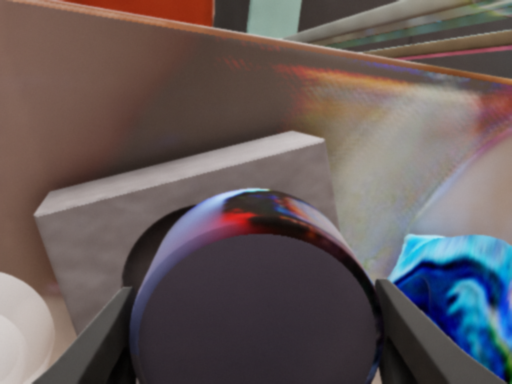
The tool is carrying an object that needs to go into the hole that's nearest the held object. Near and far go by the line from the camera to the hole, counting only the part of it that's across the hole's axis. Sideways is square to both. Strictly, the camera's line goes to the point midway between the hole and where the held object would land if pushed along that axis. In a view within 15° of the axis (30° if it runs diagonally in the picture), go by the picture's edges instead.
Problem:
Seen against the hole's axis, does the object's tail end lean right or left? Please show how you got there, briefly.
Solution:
Leading end at (253, 286)
30 mm back along its center line: (257, 337)
If it were straight, that would be at (284, 333)
The difference has a component of 25.6 px left
At about 3.93 px/mm, that's 25.6 / 3.93 = 6.5 mm
Its tail end leans asin(6.5 / 30) = 13° that way, so its leading end points right
Final answer: Left
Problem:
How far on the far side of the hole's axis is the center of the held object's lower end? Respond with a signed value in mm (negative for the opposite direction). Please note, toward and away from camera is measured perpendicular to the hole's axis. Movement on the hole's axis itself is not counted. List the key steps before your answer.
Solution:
Leading end at (253, 286), hole at (205, 282)
Gap along the axis ≈ 38.5 mm
Pushed straight in, it lands at (227, 246)
Its miss has a component of 21.2 px closer to the camera
Scale that way ≈ 2.29 px/mm
Offset = 21.2 / 2.29 = 9.3 mm
Final answer: -9.3
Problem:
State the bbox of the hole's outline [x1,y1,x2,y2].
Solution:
[121, 203, 282, 356]
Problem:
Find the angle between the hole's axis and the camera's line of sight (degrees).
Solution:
26
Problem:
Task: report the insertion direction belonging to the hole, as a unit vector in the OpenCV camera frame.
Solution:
[-0.27, -0.21, 0.94]
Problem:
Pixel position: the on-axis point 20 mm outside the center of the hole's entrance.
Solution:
(215, 305)
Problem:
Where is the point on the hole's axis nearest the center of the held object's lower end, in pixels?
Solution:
(226, 330)
